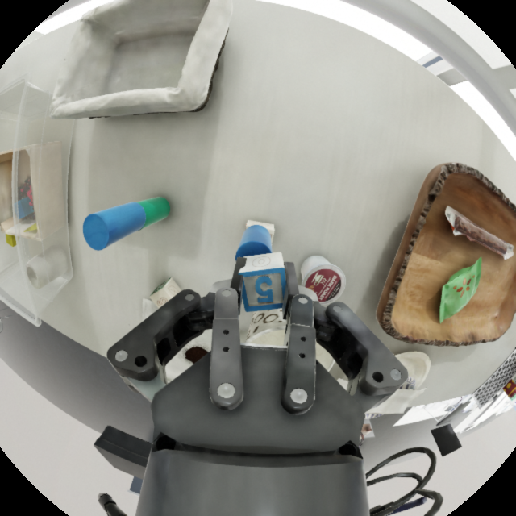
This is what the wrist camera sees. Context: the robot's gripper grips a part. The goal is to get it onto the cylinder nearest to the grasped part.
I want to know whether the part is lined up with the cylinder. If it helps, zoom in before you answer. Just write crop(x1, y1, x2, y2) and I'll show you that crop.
crop(200, 230, 300, 330)
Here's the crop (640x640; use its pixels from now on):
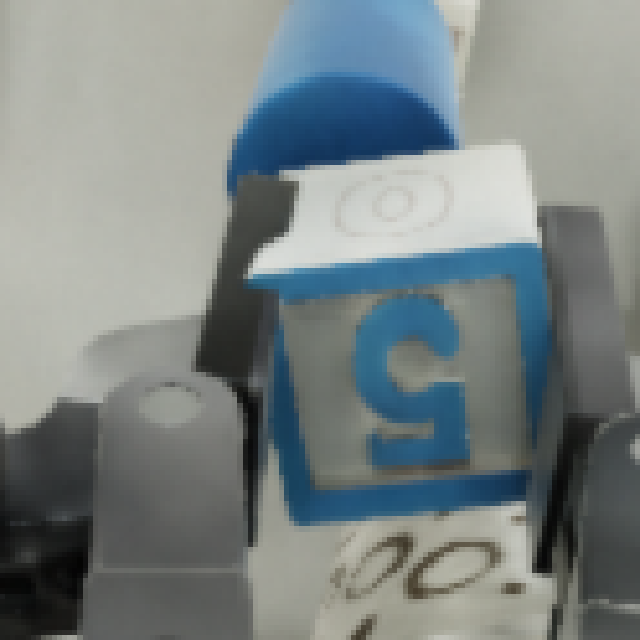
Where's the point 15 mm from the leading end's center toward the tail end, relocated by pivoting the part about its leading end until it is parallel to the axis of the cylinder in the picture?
(412, 331)
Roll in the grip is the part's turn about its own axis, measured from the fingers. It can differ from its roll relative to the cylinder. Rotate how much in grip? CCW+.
-13°
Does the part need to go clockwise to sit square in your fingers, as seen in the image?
Yes
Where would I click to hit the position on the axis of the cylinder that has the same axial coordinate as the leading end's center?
(343, 209)
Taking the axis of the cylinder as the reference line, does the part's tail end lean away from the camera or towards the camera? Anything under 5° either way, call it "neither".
neither
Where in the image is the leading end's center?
(412, 273)
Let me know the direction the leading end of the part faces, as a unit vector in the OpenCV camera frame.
[0.03, -0.36, 0.93]
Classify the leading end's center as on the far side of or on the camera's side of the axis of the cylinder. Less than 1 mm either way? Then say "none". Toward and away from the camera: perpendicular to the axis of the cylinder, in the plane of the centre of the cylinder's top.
Far side
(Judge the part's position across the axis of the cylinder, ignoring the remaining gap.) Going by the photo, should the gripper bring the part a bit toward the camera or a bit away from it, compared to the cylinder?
A bit toward the camera, 7.7 mm.
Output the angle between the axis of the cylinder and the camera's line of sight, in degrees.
21
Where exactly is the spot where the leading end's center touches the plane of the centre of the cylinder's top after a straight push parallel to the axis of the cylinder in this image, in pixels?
(412, 249)
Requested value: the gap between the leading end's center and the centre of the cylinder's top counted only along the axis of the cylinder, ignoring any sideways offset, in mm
7.1
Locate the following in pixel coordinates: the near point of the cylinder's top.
(351, 71)
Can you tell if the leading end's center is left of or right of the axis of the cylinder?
Right
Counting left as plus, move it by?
8.6 mm
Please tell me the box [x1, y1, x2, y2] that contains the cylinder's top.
[226, 74, 466, 295]
